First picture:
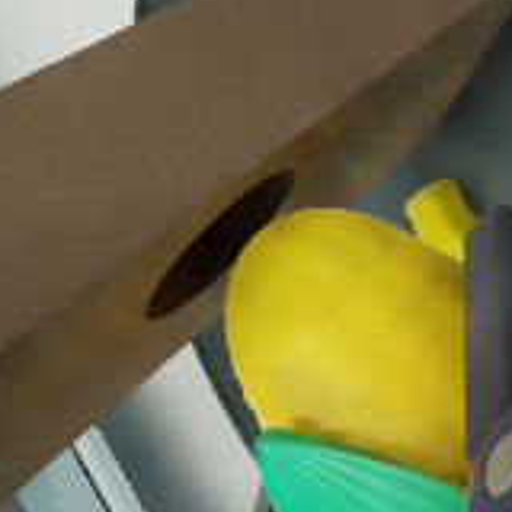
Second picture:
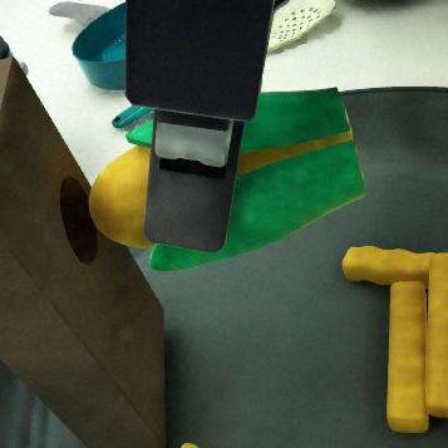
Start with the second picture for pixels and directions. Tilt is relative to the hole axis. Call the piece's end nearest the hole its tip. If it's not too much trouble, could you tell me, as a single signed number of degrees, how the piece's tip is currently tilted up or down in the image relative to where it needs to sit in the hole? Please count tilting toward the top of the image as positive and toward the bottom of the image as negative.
-3°

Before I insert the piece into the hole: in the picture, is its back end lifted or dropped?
Lifted

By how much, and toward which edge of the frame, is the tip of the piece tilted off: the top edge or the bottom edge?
3° toward the bottom edge

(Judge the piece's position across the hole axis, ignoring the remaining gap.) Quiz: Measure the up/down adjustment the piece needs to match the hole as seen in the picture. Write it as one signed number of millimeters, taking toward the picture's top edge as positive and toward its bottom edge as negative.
-0.9 mm

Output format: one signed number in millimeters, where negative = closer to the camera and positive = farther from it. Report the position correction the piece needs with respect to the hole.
-3.8

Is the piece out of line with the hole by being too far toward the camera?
No

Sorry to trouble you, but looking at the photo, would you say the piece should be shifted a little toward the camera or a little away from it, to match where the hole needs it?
toward
